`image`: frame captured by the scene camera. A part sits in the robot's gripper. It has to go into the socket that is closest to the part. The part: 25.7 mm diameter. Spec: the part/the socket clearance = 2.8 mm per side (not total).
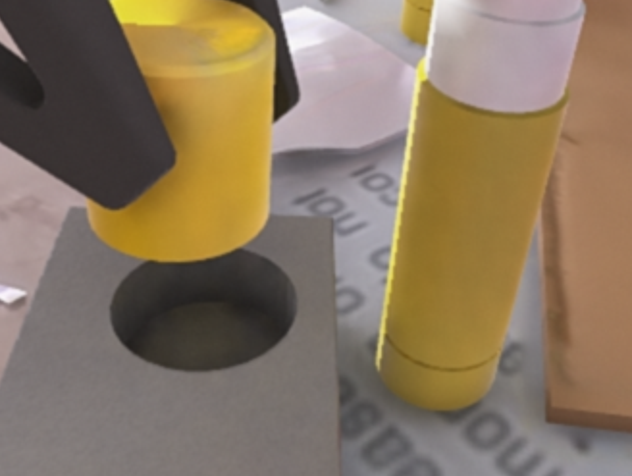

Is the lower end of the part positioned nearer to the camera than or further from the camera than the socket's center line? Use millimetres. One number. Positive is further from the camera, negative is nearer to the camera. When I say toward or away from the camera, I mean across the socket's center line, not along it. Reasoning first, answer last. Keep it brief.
Lower end at (181, 207), socket at (206, 302)
Gap along the axis ≈ 25.1 mm
Pushed straight in, it lands at (187, 326)
Its miss has a component of 22.4 px nearer to the camera
Scale that way ≈ 4.13 px/mm
Offset = 22.4 / 4.13 = 5.4 mm
Answer: -5.4
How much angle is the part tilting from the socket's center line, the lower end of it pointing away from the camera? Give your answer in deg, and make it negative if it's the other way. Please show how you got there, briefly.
If it were straight, the part would be seen about 53° from end-on
It's seen about 54° from end-on
Its tail end leans 54 - 53 = 1° further from the camera, so its lower end points nearer to the camera
Answer: -1
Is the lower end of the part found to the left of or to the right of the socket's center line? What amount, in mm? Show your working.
Lower end at (181, 207), socket at (206, 302)
Gap along the axis ≈ 25.1 mm
Pushed straight in, it lands at (187, 326)
Its miss has a component of 20.4 px to the left
Scale that way ≈ 6.11 px/mm
Offset = 20.4 / 6.11 = 3.3 mm
Answer: left, 3.3 mm
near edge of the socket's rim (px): (210, 371)
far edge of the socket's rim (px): (203, 244)
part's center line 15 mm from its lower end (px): (178, 119)
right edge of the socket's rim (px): (297, 296)
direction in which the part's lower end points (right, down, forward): [-0.15, 0.82, 0.55]
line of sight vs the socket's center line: 46°
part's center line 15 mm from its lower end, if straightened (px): (177, 121)
